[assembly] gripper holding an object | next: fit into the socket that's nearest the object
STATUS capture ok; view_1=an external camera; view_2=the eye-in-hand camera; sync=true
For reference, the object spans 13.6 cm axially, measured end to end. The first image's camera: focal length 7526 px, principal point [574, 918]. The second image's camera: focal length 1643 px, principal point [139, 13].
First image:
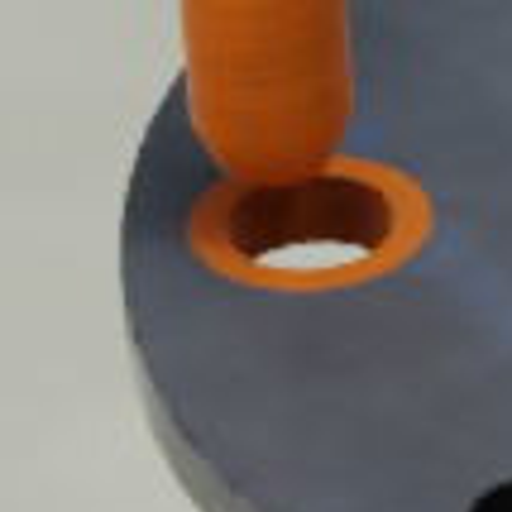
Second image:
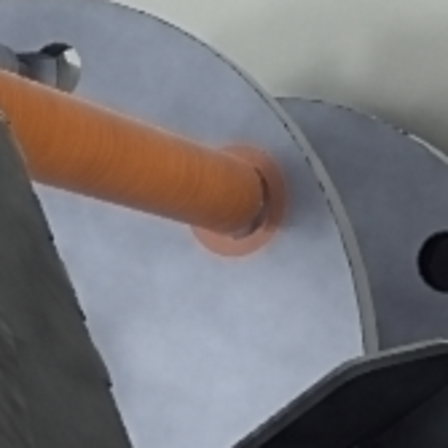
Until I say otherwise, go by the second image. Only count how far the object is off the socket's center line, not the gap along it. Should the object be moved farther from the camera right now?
Yes
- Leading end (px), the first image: [276, 155]
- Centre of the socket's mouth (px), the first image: [310, 222]
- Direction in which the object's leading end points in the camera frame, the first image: [0.05, 0.78, 0.63]
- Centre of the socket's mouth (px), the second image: [234, 200]
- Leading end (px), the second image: [237, 198]
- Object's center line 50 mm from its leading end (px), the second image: [74, 145]
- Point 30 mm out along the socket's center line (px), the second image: [144, 174]
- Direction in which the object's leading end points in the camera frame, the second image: [0.48, 0.23, 0.85]
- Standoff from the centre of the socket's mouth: 4.7 mm
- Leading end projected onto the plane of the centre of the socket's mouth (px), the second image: [250, 201]
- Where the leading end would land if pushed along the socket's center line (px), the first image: [280, 209]

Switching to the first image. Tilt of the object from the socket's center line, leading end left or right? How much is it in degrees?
Right, 0.6°
